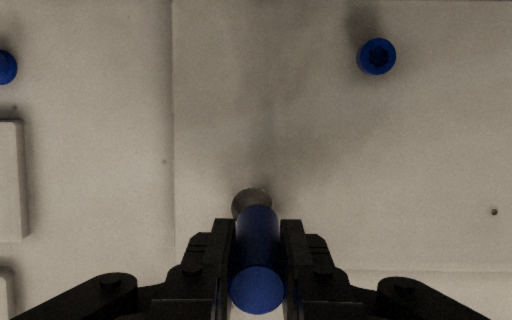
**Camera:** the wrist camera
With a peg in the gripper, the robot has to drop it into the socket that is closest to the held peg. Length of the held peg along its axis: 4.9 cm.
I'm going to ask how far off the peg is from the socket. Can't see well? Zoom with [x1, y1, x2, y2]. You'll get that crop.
[180, 160, 340, 320]
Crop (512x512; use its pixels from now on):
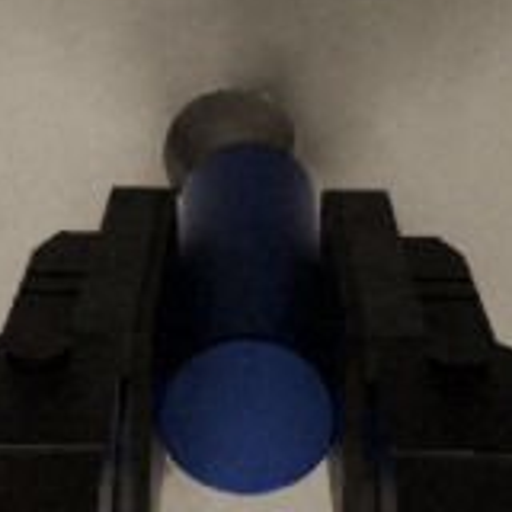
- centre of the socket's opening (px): (231, 154)
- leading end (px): (248, 203)
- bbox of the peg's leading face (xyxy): [181, 139, 315, 265]
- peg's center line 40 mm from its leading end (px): (247, 368)
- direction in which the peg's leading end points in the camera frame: [0.01, -0.26, 0.97]
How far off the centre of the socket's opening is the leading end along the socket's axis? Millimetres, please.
Unclear from nearly end-on: probably 0 to 20 mm. A side view would settle it.
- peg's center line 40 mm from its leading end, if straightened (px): (246, 321)
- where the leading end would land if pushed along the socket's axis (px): (248, 186)
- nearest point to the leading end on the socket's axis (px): (230, 170)
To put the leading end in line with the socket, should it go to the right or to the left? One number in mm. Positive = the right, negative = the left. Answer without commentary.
-2.1
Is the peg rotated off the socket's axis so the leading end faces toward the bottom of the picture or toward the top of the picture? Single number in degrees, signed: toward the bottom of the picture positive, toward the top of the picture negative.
-7
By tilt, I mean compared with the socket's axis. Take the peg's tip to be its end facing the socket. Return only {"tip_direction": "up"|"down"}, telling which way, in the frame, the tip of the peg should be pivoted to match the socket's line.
{"tip_direction": "down"}
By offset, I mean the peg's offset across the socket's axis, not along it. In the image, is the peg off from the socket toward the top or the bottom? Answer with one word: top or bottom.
bottom
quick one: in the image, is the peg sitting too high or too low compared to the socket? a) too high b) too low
b
